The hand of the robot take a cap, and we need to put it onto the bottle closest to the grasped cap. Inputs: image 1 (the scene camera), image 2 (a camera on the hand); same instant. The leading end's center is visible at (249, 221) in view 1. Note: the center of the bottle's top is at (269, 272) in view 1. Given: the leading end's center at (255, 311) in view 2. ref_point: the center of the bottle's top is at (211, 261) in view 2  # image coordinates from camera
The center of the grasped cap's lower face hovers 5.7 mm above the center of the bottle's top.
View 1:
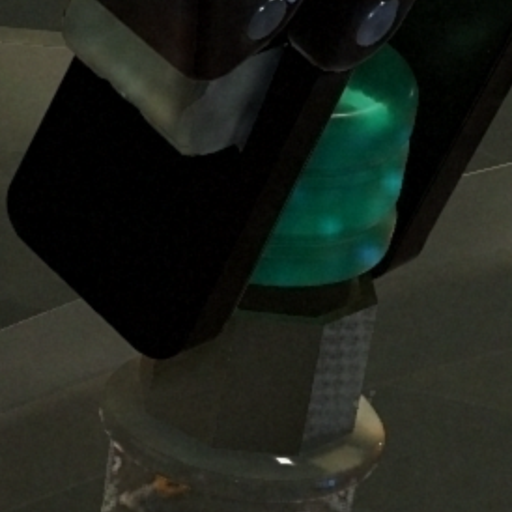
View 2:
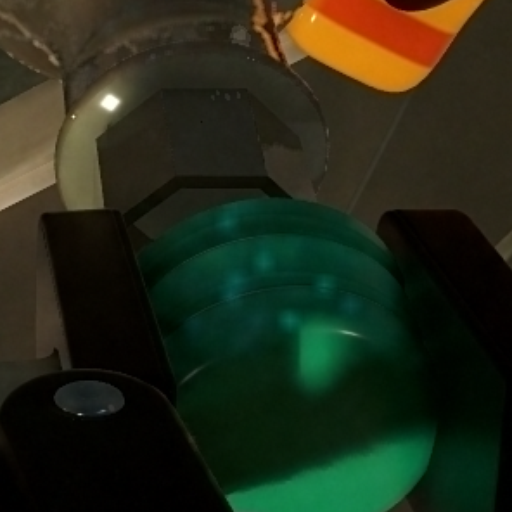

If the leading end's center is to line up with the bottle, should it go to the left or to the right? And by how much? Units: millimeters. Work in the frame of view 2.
2.9 mm left
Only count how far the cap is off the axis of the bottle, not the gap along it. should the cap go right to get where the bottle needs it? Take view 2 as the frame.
no
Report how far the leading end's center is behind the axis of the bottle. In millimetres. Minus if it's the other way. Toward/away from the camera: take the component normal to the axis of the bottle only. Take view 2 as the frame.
+1.7
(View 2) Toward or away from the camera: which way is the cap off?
Away from the camera
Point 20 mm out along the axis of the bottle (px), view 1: (305, 76)
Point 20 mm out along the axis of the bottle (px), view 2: (243, 419)
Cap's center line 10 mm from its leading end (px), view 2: (273, 388)
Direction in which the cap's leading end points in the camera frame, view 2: [-0.02, -0.58, 0.81]
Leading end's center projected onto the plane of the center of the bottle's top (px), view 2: (246, 269)
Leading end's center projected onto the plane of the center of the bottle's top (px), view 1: (239, 277)
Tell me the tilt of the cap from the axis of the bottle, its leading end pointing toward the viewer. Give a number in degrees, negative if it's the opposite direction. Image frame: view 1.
-1
